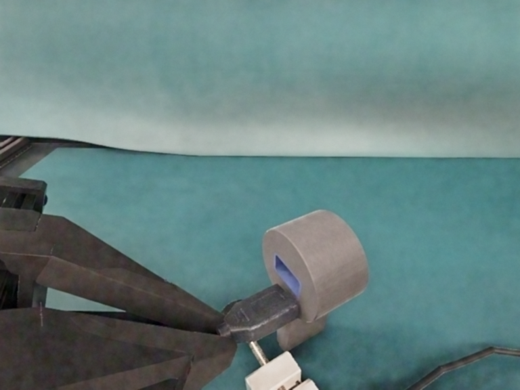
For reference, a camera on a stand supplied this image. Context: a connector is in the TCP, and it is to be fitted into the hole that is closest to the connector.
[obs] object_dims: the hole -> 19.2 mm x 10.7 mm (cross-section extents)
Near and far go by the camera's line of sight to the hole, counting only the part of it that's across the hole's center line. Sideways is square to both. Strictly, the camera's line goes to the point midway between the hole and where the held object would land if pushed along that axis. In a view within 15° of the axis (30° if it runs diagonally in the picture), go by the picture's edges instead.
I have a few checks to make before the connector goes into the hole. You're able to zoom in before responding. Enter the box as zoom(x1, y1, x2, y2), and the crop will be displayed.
zoom(190, 220, 350, 380)
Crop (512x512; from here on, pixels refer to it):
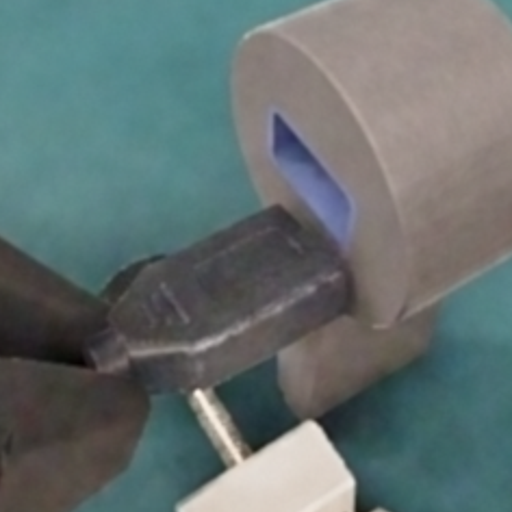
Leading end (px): (313, 255)
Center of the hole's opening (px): (308, 176)
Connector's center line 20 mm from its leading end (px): (191, 319)
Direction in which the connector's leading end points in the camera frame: [0.87, -0.30, 0.40]
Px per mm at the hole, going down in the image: 7.2
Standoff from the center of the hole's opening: 2.2 mm
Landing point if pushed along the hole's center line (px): (326, 248)
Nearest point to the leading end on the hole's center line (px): (296, 183)
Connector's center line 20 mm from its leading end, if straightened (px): (192, 318)
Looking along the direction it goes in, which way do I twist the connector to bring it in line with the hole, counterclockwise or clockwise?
Twist it 13° clockwise.
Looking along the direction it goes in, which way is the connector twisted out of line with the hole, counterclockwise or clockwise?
It's twisted 13° counterclockwise out of line.
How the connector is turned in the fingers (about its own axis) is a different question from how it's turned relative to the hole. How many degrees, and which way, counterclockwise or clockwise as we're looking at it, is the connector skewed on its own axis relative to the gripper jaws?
7 degrees counterclockwise
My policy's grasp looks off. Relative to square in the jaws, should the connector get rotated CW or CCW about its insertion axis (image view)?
CW
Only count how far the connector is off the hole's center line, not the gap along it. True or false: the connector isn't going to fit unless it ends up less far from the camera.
True
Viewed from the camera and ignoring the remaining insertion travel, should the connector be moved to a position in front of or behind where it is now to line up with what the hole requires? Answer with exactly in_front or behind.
in_front
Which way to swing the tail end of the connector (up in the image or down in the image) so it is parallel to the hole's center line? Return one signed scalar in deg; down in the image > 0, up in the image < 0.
0
